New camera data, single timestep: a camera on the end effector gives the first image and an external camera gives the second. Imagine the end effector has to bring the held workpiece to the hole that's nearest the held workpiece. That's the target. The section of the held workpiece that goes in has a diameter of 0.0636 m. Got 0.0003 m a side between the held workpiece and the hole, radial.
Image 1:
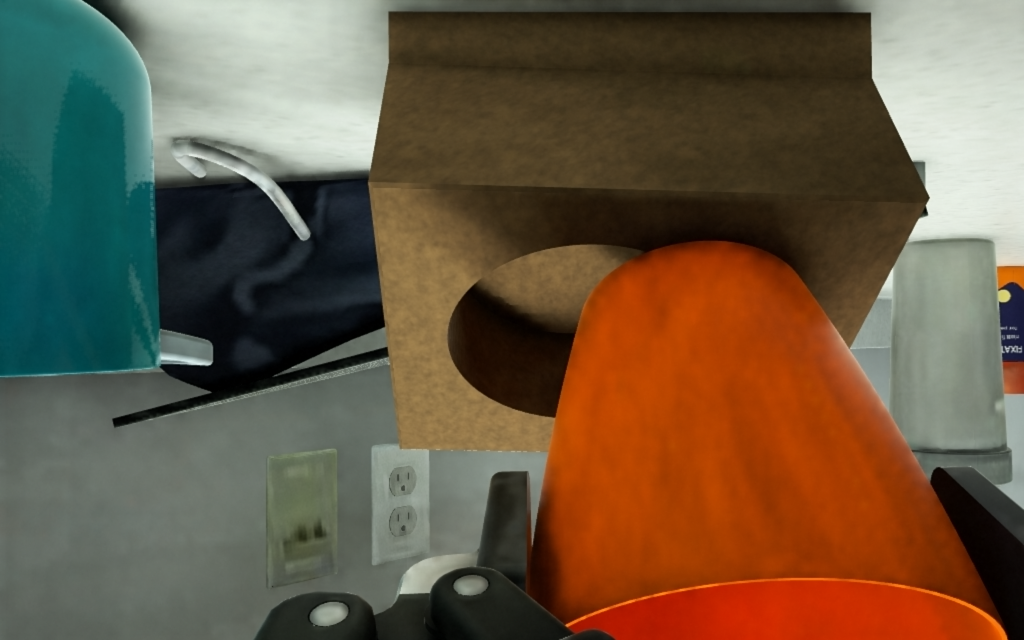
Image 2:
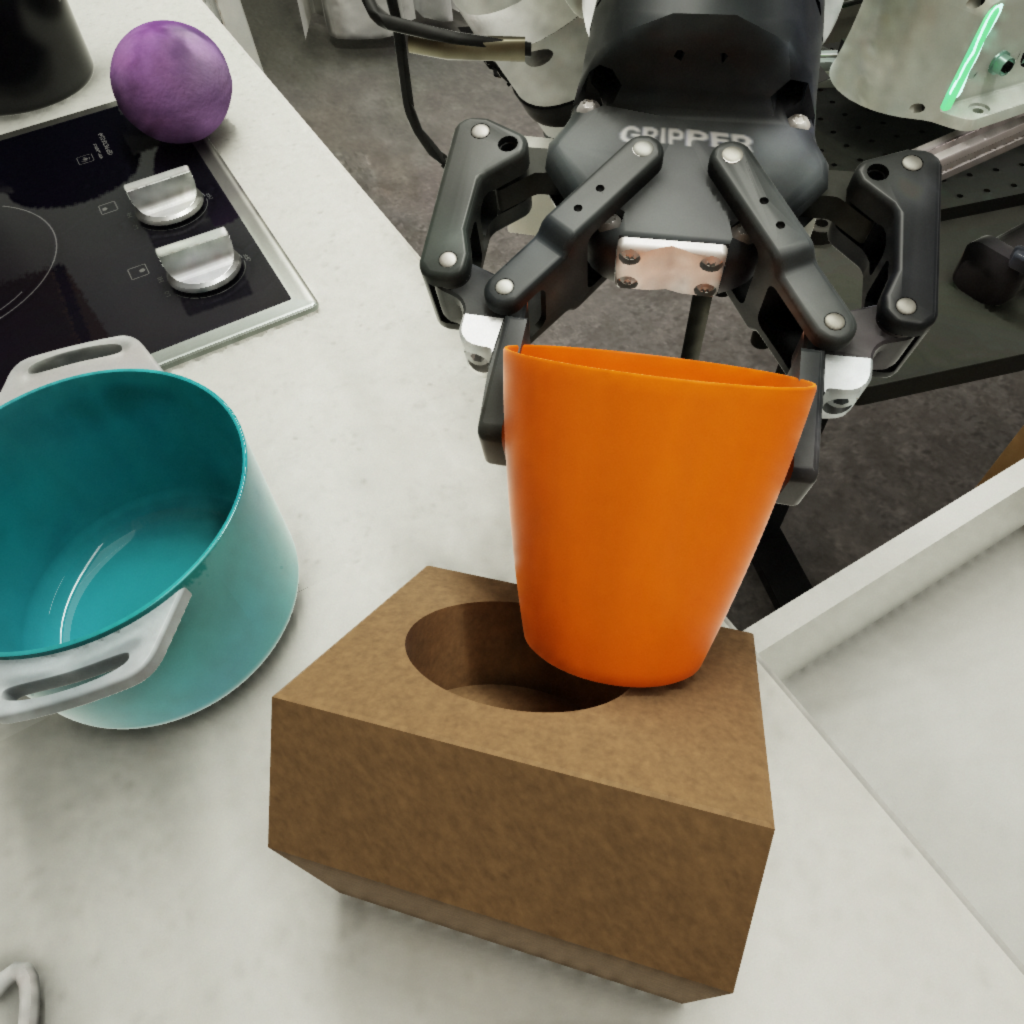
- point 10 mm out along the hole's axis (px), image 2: (525, 616)
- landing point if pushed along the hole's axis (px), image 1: (690, 312)
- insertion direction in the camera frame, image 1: [0.00, -0.76, 0.66]
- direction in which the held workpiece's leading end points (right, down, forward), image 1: [0.01, -0.75, 0.66]
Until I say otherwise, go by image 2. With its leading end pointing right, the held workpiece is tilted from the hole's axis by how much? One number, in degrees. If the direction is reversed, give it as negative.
+1
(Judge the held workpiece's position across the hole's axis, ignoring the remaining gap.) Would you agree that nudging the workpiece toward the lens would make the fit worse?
No
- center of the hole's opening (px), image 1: (582, 342)
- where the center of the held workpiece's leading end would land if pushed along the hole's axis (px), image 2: (610, 650)
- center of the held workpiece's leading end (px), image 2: (611, 643)
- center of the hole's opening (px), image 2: (521, 648)
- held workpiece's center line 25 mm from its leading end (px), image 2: (624, 561)
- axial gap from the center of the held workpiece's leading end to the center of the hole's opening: 2.0 mm
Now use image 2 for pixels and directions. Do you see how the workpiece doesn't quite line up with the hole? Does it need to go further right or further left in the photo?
It needs to go further left.
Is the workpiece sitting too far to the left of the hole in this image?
No
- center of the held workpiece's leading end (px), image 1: (691, 318)
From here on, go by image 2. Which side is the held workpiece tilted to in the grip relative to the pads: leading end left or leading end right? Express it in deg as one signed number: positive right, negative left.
0
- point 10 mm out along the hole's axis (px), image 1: (584, 375)
